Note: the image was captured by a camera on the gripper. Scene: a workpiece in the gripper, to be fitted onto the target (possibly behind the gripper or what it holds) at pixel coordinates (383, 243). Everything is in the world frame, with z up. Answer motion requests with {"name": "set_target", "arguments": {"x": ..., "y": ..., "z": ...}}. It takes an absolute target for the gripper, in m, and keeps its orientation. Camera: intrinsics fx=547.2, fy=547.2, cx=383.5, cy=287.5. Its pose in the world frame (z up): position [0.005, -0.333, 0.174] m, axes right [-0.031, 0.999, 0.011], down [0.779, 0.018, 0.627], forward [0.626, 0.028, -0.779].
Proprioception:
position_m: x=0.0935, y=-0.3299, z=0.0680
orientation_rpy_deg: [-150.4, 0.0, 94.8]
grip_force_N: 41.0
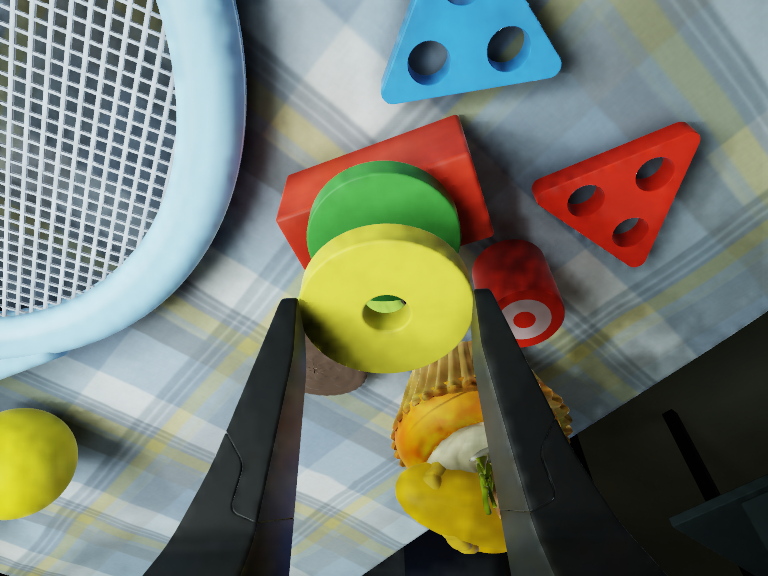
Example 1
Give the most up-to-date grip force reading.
41.0 N
